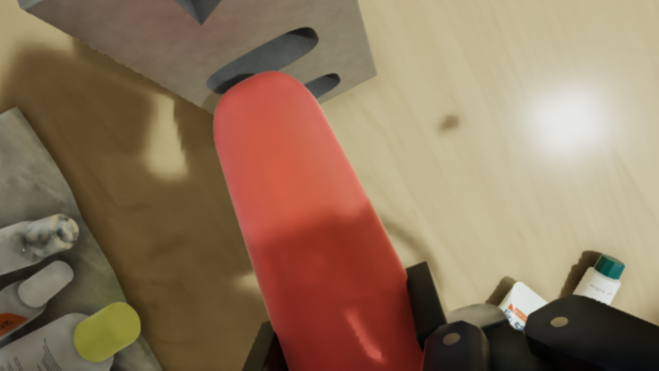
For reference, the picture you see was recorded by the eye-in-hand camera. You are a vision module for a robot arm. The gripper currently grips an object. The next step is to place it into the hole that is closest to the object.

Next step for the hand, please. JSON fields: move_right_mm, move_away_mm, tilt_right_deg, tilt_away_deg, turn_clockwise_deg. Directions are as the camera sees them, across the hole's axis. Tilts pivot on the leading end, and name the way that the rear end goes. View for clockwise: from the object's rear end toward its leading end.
{"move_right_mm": 6.6, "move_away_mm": 7.0, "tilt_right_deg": 1, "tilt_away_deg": 0, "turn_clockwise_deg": 0}
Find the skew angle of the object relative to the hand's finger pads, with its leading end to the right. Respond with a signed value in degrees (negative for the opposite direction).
-3
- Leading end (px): [249, 82]
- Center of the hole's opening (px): [263, 62]
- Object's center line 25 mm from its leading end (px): [279, 152]
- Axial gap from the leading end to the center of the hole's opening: 8 mm
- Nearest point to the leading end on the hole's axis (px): [272, 82]
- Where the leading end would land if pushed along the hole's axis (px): [240, 61]
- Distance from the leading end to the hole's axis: 10 mm
